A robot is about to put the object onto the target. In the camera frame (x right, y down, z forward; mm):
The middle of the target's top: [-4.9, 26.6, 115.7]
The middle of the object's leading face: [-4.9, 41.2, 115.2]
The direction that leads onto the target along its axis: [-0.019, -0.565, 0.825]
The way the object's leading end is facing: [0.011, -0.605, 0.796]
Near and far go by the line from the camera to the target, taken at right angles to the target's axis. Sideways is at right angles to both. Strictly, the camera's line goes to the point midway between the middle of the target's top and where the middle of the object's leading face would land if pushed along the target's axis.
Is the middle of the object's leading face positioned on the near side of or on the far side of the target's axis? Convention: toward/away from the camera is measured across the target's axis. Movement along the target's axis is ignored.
Far side

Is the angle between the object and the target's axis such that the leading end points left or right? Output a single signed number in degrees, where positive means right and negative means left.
+2

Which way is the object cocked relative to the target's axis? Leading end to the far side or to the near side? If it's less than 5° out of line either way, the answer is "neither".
neither
